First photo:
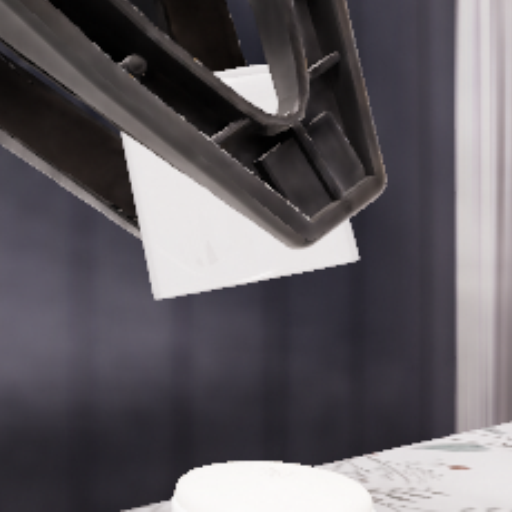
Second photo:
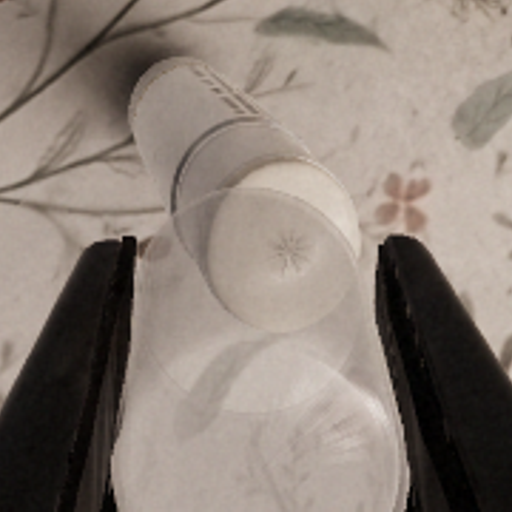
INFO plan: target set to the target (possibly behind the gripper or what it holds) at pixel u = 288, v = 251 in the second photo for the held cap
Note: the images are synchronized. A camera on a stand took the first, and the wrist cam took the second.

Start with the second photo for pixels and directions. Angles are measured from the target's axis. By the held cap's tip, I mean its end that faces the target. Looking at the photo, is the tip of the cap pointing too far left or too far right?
It's pointing too far right.

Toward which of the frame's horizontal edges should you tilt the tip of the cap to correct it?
Toward the bottom edge

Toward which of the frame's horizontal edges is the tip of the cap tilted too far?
Toward the top edge

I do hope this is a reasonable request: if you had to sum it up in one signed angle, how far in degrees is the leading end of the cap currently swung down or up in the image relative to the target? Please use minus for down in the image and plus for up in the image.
+9°

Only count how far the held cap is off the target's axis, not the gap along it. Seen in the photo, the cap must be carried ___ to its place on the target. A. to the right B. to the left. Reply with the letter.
A

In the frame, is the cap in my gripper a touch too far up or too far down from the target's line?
up

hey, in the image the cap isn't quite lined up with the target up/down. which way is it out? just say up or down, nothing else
up
